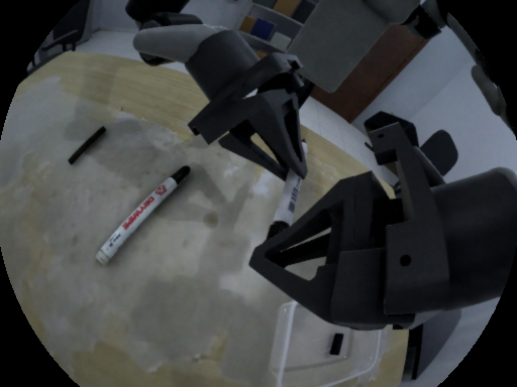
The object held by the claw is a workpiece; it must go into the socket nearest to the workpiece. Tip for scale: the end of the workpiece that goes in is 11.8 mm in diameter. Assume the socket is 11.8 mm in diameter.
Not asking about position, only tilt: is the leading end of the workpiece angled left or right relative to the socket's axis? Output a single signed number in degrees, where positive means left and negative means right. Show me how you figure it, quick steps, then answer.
Leading end at (277, 227)
10 mm back along its center line: (274, 239)
If it were straight, that would be at (273, 239)
The difference has a component of 0.6 px right
At about 1.37 px/mm, that's 0.6 / 1.37 = 0.4 mm
Its tail end leans asin(0.4 / 10) = 2° that way, so its leading end points left
Answer: 2
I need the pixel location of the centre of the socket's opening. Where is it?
(281, 225)
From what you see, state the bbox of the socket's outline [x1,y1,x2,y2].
[273, 221, 289, 229]
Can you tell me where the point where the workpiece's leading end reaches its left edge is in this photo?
(269, 225)
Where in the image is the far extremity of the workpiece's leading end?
(276, 231)
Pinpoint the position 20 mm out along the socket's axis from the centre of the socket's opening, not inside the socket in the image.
(274, 248)
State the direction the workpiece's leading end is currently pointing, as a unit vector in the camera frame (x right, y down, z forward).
[0.27, -0.73, 0.63]
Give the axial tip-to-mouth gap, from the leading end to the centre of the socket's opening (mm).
3.0 mm
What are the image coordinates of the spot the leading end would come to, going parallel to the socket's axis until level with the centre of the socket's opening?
(278, 224)
